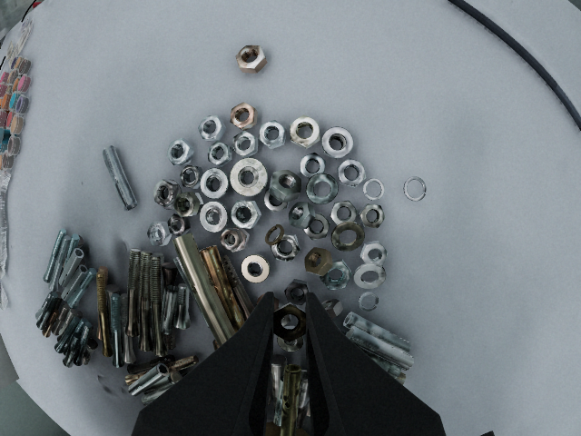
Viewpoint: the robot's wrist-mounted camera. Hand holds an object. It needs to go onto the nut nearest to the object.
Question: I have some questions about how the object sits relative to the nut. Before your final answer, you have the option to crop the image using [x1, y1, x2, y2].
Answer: [250, 240, 350, 340]
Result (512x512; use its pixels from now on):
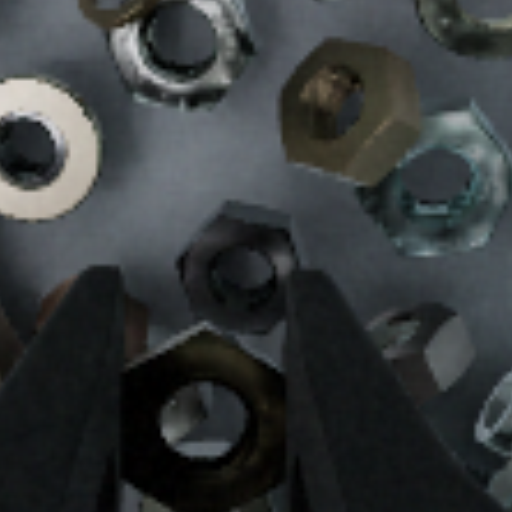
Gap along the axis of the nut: 24 mm

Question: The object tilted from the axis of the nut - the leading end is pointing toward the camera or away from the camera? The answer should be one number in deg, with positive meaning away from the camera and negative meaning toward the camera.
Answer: 19.3

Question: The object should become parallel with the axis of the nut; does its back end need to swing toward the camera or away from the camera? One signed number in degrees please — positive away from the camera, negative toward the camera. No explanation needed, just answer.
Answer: 19.3
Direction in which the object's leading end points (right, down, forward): [-0.02, 0.23, 0.97]
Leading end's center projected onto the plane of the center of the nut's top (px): (233, 310)
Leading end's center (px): (202, 415)

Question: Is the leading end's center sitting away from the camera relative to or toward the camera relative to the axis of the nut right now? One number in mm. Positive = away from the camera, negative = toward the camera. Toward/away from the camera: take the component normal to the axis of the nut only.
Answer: 4

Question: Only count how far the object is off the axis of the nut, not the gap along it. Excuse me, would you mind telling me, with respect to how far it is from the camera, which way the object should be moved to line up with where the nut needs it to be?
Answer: Nearer the camera
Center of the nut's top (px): (242, 278)
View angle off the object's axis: 9.6°
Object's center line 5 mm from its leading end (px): (203, 424)
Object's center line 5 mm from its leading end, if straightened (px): (194, 441)
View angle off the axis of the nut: 22.1°
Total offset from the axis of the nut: 4 mm
